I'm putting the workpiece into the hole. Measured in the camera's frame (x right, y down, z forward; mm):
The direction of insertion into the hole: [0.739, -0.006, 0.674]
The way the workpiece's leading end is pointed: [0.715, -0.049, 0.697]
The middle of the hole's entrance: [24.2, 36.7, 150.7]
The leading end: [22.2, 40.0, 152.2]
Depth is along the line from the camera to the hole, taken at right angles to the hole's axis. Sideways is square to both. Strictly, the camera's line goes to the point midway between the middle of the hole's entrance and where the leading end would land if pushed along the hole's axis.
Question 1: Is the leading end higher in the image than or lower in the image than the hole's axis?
lower

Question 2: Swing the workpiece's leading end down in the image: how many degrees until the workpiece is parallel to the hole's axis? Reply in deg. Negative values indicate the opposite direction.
+3

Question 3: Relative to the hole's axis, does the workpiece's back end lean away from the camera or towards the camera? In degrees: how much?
1° towards

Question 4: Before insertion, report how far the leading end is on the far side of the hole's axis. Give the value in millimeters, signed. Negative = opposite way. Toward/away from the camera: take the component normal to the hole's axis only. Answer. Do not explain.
+3.6
